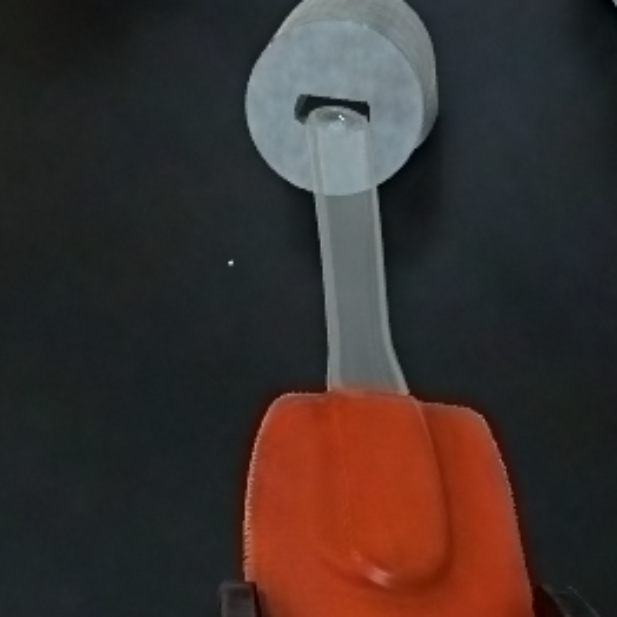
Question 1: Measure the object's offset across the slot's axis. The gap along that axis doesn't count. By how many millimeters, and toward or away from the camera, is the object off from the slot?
3 mm toward the camera.

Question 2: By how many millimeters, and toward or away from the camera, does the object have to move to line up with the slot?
3 mm away from the camera.

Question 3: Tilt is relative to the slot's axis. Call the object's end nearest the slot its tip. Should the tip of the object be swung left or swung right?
It should be swung right.

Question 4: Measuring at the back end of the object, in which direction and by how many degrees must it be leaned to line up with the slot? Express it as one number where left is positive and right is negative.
+13.1°
